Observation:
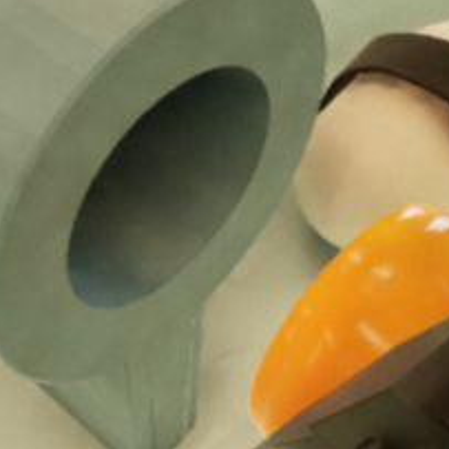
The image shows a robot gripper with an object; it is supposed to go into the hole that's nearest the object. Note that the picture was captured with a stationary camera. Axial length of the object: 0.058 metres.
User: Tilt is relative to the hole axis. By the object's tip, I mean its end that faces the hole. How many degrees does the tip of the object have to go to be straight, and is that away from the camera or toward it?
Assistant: 3°, away from the camera

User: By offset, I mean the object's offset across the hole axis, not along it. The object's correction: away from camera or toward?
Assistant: Away from the camera.

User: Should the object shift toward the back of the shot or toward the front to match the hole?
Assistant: Toward the back

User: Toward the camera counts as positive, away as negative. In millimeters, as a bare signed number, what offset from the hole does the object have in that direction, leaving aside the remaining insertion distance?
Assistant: 1.5

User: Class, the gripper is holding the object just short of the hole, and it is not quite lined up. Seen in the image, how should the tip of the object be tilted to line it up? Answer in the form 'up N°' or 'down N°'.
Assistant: down 2°

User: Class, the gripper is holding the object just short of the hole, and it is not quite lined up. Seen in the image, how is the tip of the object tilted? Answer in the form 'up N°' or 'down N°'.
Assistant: up 2°

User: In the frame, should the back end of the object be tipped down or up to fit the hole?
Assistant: up
